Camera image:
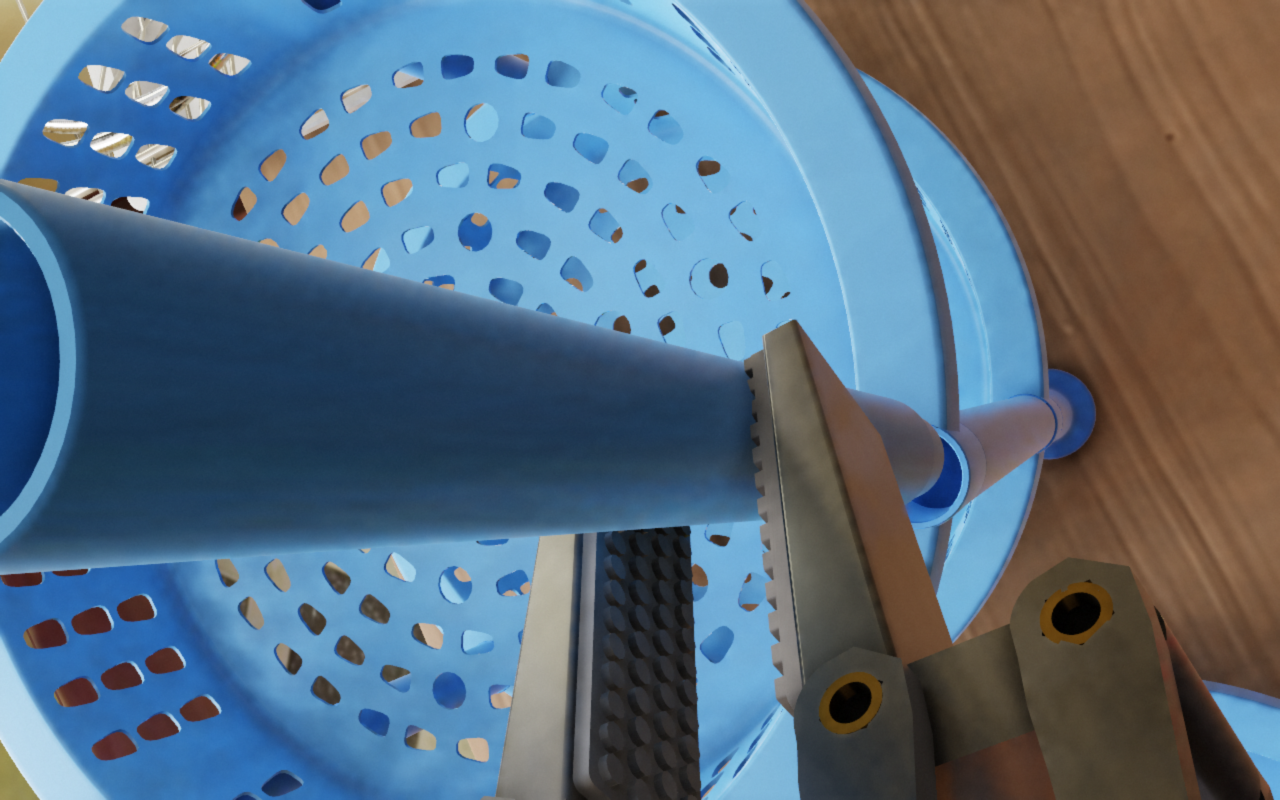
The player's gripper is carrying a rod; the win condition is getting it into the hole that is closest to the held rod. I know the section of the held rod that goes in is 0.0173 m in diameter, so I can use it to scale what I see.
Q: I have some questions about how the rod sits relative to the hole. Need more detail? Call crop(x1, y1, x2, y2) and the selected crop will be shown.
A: crop(840, 310, 1080, 550)
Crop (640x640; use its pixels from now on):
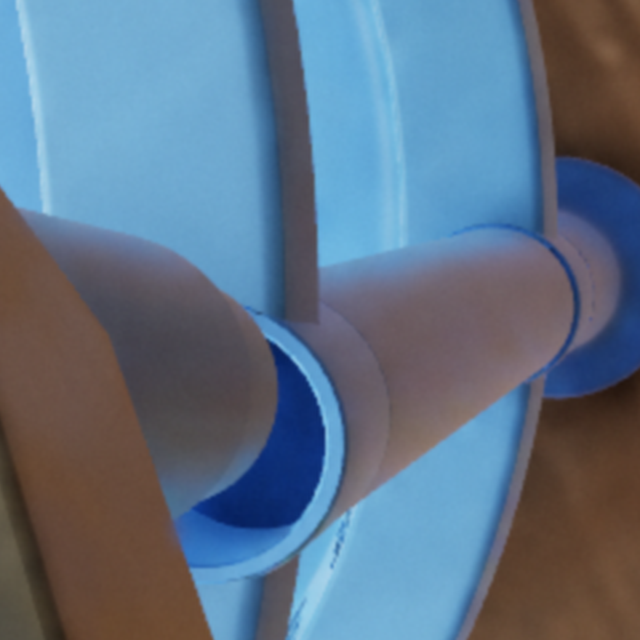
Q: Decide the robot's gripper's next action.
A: Swing the rod's rear end 3° right and 5° down in the image, pivoting on its leading end. Shift the rod 5 mm down in the image. Then push it straight in.
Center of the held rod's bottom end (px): (163, 390)
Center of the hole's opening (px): (199, 441)
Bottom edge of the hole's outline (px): (198, 565)
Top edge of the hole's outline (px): (200, 317)
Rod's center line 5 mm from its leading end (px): (146, 389)
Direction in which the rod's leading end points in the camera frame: [0.41, 0.06, 0.91]
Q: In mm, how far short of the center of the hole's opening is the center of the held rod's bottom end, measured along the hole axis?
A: Unclear from nearly end-on: probably 4 to 34 mm. A side view would settle it.
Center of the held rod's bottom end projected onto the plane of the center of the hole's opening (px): (206, 374)
